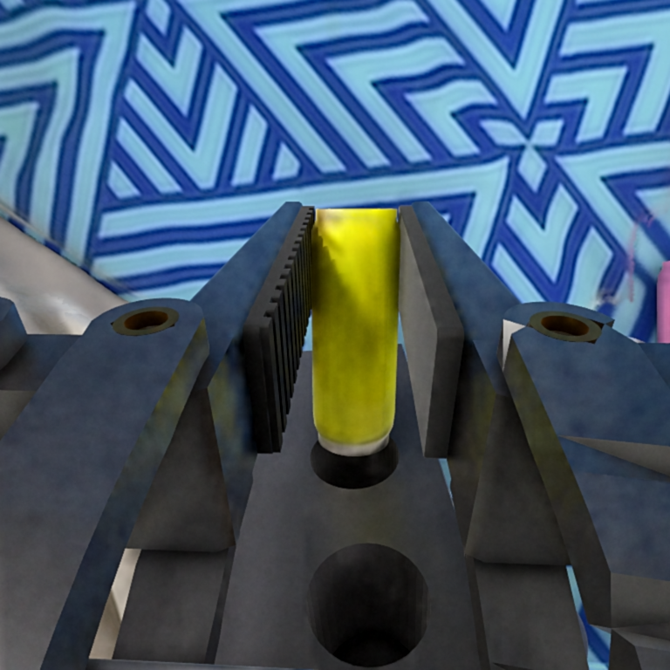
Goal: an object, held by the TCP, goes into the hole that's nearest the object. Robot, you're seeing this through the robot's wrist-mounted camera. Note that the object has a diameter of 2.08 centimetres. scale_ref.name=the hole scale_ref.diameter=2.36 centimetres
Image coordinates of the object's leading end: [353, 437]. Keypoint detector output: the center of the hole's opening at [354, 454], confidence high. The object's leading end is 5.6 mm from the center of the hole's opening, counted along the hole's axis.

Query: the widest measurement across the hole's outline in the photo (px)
89 px
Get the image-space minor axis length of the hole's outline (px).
64 px
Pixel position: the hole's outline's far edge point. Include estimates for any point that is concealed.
[352, 425]
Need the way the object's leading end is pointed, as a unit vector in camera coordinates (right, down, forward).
[0.00, 0.96, 0.27]
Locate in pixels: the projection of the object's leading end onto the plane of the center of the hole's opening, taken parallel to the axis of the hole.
[354, 453]
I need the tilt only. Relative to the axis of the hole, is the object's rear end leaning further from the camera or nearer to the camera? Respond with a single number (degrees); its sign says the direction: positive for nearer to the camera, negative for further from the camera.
-12.7
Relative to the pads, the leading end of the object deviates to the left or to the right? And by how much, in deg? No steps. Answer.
0.0°
